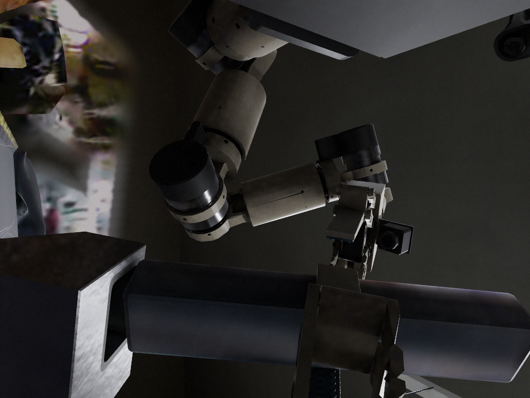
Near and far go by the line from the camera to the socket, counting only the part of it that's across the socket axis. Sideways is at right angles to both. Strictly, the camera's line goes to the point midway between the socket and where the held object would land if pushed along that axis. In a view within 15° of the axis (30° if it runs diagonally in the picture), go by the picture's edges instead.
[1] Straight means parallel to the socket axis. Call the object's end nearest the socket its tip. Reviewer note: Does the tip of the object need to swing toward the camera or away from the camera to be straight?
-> The tip needs to swing 4° away from the camera.
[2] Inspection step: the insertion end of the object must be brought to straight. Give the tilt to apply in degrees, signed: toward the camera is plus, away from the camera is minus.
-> -4°
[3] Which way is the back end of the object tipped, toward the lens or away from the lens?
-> Away from the lens
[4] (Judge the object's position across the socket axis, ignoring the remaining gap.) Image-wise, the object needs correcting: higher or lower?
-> Lower
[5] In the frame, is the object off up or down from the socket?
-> up
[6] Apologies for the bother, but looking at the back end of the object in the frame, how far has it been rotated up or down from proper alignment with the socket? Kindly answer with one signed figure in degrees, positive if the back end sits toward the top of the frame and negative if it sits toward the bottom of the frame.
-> +7°
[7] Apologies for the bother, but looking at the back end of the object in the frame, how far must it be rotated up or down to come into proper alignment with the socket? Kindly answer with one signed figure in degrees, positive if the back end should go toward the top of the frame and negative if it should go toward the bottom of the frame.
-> -7°
